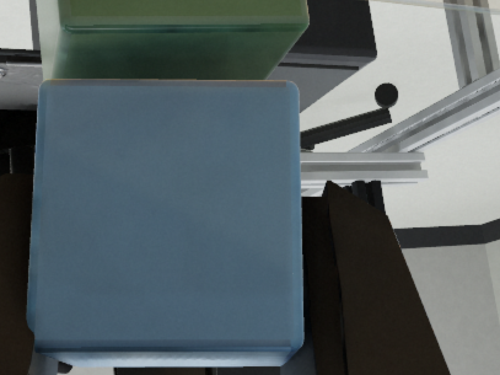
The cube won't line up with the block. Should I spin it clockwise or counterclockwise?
Spin it 14° clockwise.
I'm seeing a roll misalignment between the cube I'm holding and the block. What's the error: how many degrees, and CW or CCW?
14° CCW
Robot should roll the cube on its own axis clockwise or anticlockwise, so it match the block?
clockwise
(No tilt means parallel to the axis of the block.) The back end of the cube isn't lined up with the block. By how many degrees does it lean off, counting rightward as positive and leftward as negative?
-7°
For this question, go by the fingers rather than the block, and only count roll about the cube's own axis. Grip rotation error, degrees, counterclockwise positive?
+6°
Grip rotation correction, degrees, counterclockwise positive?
-6°
